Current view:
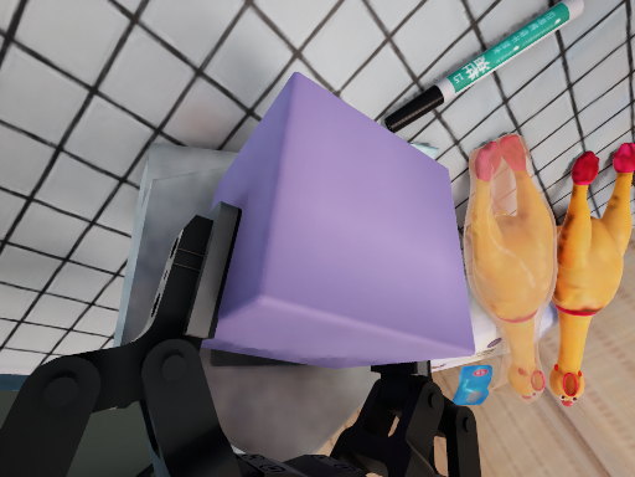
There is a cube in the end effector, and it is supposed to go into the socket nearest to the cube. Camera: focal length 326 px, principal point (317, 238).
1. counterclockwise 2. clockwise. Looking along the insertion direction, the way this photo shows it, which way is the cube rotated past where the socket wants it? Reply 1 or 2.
2

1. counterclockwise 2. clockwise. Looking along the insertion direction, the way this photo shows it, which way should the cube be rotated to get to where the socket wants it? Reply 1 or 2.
1

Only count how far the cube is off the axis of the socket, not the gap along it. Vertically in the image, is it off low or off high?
High

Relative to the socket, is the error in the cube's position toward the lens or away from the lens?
Toward the lens

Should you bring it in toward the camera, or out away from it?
Out away from it
